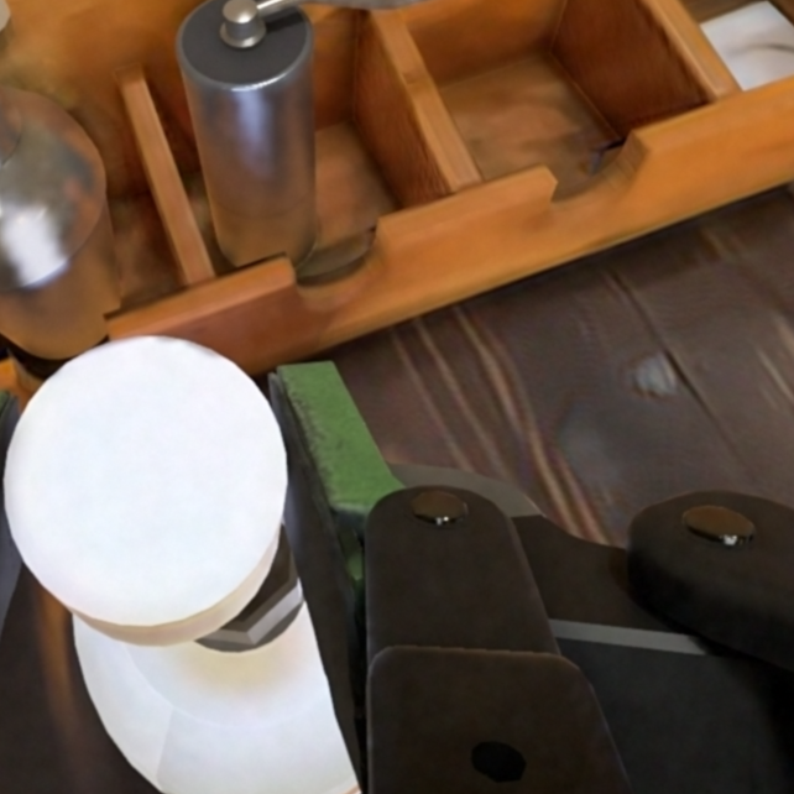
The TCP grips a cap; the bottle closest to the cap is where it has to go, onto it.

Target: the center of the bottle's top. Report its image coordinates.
[220, 541]
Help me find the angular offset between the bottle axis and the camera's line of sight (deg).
13
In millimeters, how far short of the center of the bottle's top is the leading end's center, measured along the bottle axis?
Can't tell exactly when looking along the axis: probably 18 to 34 mm. A look from the side would help.
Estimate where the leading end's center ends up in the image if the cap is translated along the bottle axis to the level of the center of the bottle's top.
[188, 552]
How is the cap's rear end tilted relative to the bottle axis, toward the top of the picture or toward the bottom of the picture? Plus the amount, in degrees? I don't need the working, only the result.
1 degree up
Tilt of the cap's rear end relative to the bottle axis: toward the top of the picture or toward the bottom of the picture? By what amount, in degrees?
1 degree up
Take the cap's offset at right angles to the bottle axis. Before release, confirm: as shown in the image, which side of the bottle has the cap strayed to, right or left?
Left
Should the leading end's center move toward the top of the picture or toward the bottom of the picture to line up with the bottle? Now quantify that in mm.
1.6 mm up
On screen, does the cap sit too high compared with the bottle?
No
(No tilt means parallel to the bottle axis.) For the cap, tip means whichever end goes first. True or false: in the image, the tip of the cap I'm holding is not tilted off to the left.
False
